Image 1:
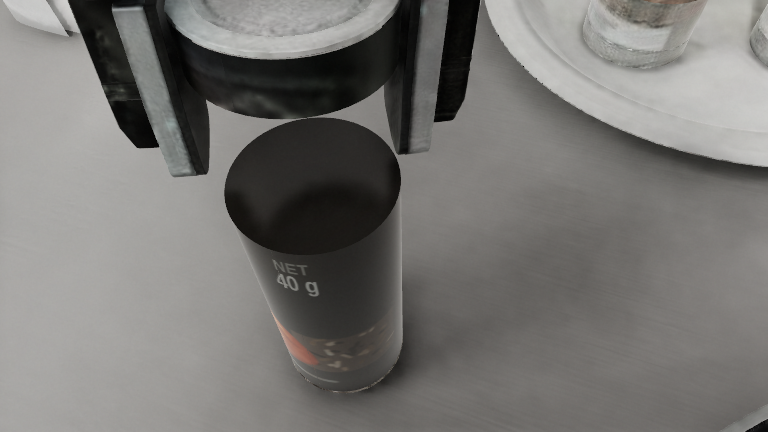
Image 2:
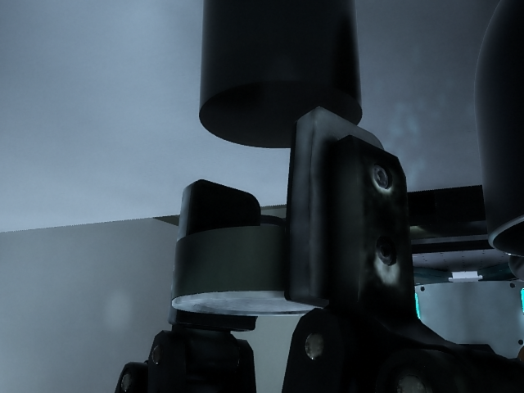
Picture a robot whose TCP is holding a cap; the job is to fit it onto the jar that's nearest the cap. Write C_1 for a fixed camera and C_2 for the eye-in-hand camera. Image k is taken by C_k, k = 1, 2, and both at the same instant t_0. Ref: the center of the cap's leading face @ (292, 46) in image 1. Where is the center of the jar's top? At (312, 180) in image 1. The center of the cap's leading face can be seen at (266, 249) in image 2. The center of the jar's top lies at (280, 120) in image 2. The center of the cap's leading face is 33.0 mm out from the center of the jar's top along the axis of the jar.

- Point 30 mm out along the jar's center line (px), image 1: (291, 77)
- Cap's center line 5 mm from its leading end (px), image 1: (289, 22)
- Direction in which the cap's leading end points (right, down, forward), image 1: [-0.01, 0.62, 0.78]
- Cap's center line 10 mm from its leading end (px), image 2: (266, 294)
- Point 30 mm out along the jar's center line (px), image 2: (281, 239)
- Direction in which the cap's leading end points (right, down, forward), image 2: [0.01, -0.95, 0.32]
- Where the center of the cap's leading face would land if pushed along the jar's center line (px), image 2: (266, 113)
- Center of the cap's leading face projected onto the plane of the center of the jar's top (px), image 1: (315, 162)
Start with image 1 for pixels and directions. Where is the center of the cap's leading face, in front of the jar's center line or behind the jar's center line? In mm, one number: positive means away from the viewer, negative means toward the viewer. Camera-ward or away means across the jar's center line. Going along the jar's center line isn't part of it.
+5.0
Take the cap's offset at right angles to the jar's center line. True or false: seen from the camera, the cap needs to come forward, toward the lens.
True
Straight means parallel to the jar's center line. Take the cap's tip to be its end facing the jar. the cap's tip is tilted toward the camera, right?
yes
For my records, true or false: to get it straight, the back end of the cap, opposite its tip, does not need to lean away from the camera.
True
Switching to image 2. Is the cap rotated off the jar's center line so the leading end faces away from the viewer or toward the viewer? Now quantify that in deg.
4° away
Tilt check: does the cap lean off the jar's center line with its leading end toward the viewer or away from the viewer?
Away
